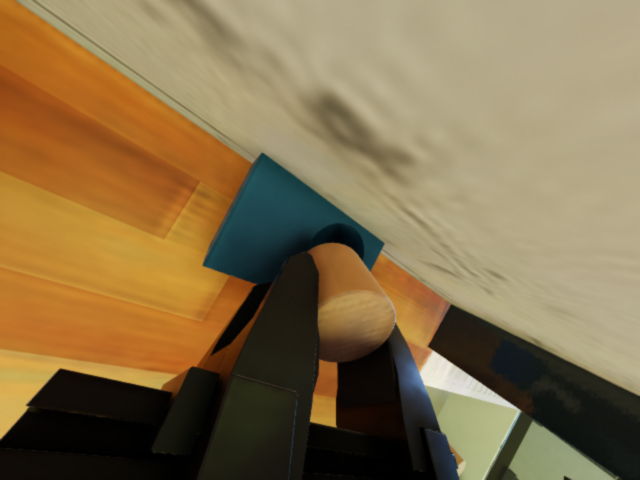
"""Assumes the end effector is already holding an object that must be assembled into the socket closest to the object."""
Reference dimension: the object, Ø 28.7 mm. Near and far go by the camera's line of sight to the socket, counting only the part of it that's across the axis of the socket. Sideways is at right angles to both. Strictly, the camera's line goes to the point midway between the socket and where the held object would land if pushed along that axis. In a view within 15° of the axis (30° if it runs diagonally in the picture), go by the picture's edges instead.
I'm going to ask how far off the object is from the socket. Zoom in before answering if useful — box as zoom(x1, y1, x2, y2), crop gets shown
zoom(220, 160, 420, 360)
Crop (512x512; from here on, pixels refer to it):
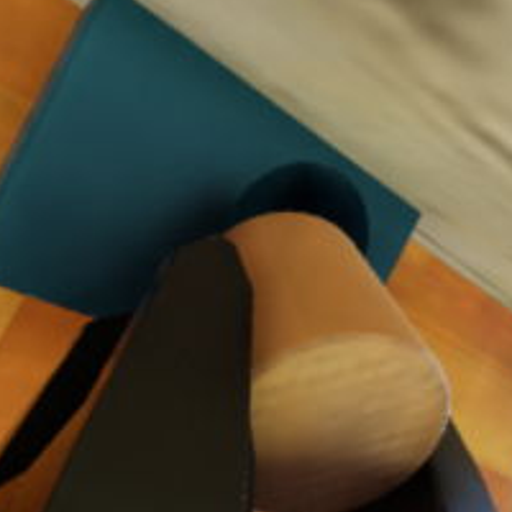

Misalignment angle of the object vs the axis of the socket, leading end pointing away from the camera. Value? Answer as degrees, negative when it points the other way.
3

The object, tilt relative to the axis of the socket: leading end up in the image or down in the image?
Up

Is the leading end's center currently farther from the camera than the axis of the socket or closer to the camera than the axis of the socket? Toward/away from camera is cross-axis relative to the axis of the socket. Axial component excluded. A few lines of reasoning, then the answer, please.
Leading end at [277, 289], socket at [299, 245]
Gap along the axis ≈ 5.4 mm
Pushed straight in, it lands at [263, 278]
Its miss has a component of 12.0 px closer to the camera
Scale that way ≈ 4.85 px/mm
Offset = 12.0 / 4.85 = 2.5 mm
So: Closer

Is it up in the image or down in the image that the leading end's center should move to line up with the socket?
Up

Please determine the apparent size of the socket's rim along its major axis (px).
169

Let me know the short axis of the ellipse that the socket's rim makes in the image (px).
141

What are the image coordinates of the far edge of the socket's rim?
[353, 283]

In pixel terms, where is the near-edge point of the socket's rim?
[236, 201]

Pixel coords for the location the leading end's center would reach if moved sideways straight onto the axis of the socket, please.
[315, 254]
